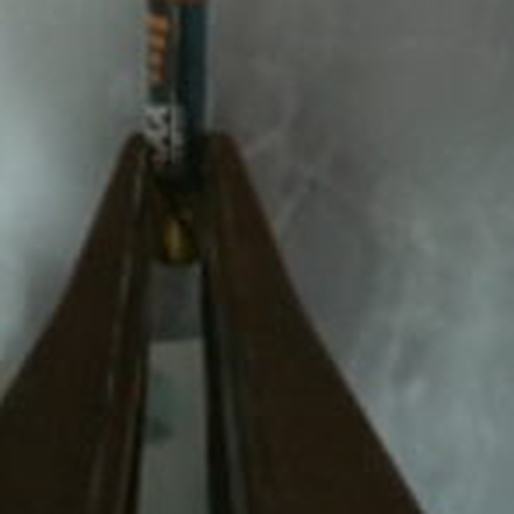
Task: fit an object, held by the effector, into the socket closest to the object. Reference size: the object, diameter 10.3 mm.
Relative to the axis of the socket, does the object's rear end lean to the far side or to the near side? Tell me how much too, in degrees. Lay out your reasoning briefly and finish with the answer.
If it were straight, the object would be seen about 40° from end-on
It's seen about 50° from end-on
Its rear end leans 50 - 40 = 10° to the far side, so its leading end points to the near side
Answer: 10 deg to the far side

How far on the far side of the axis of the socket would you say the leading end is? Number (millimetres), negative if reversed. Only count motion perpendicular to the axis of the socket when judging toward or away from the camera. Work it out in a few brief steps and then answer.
Leading end at (177, 251), socket at (147, 403)
Gap along the axis ≈ 27.0 mm
Pushed straight in, it lands at (173, 368)
Its miss has a component of 35.5 px to the far side
Scale that way ≈ 6.6 px/mm
Offset = 35.5 / 6.6 = 5.4 mm
Answer: 5.4
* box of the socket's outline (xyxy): [114, 367, 180, 443]
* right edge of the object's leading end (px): (208, 251)
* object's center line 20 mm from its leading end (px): (177, 136)
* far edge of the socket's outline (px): (148, 367)
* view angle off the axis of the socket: 31 deg
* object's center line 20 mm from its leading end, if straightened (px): (180, 150)
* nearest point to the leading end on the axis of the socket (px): (148, 282)
